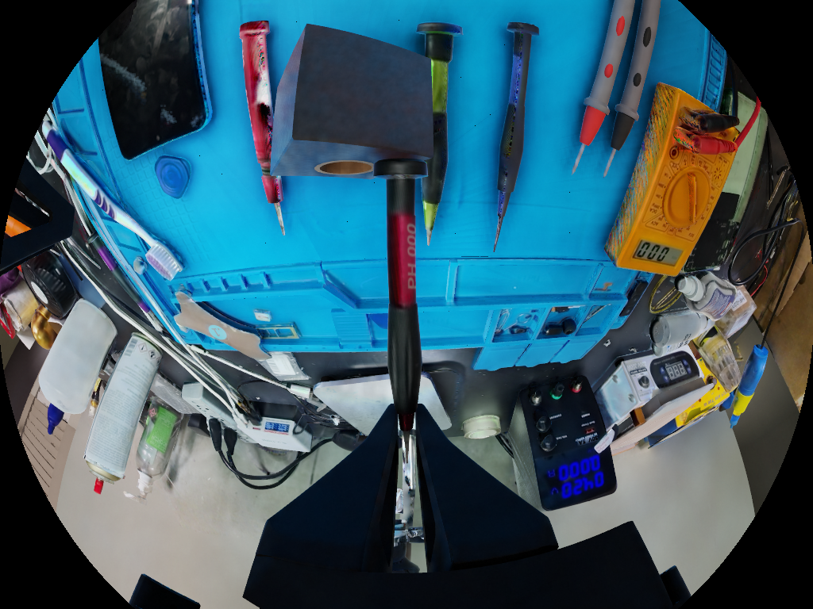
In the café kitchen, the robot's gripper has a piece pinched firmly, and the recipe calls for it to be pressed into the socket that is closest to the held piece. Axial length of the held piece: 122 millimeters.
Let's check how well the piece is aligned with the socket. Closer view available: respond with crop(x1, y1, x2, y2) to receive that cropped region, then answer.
crop(280, 50, 590, 360)
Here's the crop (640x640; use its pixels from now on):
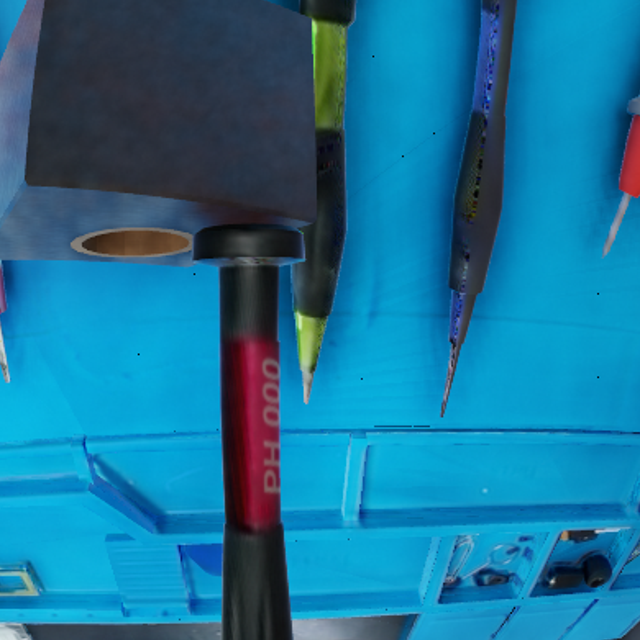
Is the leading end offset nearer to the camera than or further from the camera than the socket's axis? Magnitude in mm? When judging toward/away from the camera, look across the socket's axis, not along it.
Nearer, 15 mm
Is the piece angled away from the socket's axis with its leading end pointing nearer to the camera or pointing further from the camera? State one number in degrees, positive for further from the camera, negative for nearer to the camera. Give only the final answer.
-9
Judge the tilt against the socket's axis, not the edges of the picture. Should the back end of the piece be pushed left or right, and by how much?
Left, 2°
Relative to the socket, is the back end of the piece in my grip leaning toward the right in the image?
Yes
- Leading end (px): (247, 228)
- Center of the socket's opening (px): (135, 244)
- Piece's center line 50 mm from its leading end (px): (255, 574)
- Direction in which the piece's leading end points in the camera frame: [-0.02, -0.92, -0.39]
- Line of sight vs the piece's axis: 84°
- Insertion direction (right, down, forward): [0.00, -0.97, -0.24]
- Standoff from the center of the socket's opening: 2 mm
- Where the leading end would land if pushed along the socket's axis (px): (247, 216)
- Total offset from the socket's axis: 22 mm
